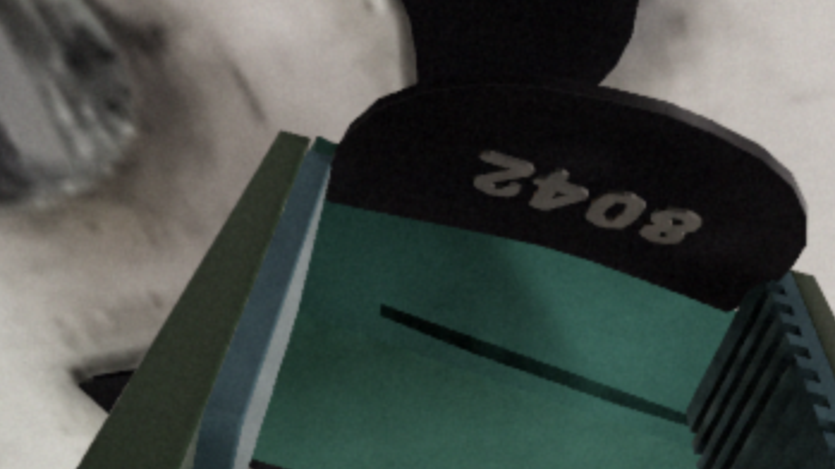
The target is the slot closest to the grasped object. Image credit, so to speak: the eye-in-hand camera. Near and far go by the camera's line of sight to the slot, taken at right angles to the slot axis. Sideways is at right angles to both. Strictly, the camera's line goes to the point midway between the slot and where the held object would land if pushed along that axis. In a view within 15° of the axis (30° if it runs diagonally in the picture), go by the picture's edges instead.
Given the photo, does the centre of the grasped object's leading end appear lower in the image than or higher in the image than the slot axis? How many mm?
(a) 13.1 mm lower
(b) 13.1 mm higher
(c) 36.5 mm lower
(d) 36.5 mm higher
b
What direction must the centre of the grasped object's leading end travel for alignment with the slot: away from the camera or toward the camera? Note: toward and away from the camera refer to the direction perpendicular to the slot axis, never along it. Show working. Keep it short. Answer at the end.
Leading end at (533, 257), slot at (550, 373)
Gap along the axis ≈ 22.6 mm
Pushed straight in, it lands at (451, 336)
Its miss has a component of 51.4 px toward the camera
Scale that way ≈ 5.4 px/mm
Offset = 51.4 / 5.4 = 9.5 mm
So: Away
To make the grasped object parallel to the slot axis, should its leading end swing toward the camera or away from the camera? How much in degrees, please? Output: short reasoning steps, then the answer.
If it were straight, the grasped object would be seen about 45° from end-on
It's seen about 26° from end-on
Its rear end leans 45 - 26 = 19° toward the camera, so its leading end points away from the camera
So: 19 deg toward
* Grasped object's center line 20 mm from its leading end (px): (590, 196)
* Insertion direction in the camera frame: [-0.50, 0.48, 0.72]
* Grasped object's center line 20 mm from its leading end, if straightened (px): (626, 169)
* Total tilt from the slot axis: 19 deg
